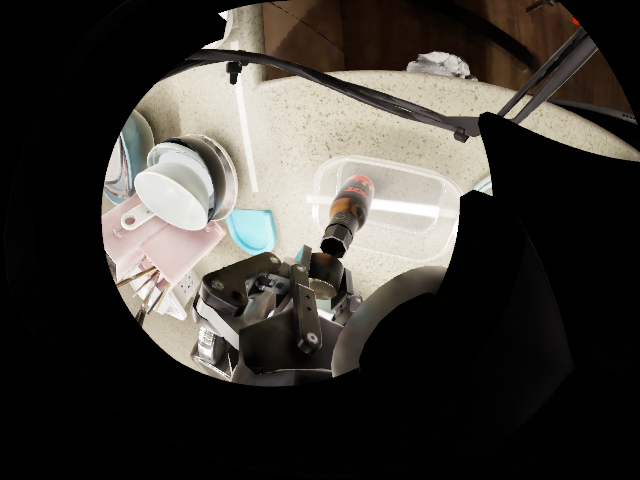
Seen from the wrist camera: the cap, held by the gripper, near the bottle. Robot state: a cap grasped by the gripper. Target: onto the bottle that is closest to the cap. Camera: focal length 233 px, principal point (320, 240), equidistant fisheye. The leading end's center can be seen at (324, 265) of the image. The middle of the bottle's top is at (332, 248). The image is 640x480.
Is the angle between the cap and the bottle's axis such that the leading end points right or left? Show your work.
Leading end at (324, 265)
20 mm back along its center line: (317, 284)
If it were straight, that would be at (316, 281)
The difference has a component of 2.6 px right
At about 1.28 px/mm, that's 2.6 / 1.28 = 2.0 mm
Its rear end leans asin(2.0 / 20) = 6° that way, so its leading end points left
So: left
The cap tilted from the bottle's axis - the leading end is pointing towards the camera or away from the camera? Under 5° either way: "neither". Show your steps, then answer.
If it were straight, the cap would be seen about 44° from end-on
It's seen about 56° from end-on
Its rear end leans 56 - 44 = 12° away from the camera, so its leading end points towards the camera
So: towards
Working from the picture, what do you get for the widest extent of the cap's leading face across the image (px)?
40
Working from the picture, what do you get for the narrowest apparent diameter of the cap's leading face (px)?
23
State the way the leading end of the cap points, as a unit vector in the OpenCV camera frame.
[0.27, -0.72, 0.64]
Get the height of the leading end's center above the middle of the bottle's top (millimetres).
27.1
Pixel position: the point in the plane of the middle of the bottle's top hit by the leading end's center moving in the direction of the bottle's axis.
(332, 246)
